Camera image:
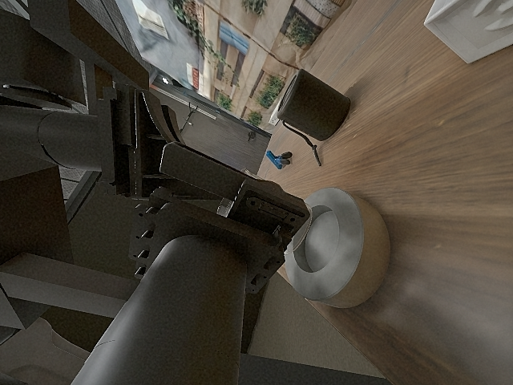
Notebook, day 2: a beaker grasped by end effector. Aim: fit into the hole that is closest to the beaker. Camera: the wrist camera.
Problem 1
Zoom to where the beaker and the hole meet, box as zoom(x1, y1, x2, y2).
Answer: zoom(240, 190, 360, 310)
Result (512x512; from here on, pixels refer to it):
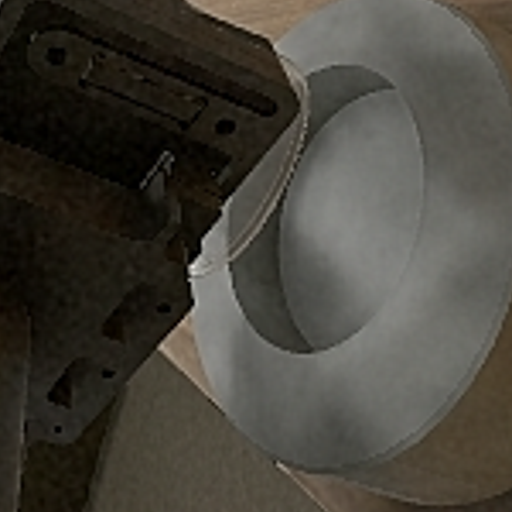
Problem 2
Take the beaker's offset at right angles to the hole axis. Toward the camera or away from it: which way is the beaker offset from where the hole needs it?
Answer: Away
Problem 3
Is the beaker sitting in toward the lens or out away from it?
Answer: out
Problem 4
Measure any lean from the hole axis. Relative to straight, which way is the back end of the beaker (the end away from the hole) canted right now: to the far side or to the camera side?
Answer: Far side
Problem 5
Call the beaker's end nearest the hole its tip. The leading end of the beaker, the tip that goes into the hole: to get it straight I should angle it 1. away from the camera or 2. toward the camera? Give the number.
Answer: 1
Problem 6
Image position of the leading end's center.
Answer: [242, 169]
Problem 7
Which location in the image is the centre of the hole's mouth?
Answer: [307, 197]
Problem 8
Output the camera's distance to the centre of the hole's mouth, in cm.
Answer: 18.8 cm
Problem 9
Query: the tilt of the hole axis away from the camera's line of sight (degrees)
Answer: 54 degrees
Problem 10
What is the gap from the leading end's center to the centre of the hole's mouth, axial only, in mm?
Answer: 7.4 mm
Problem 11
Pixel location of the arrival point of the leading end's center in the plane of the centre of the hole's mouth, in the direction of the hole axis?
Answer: [263, 177]
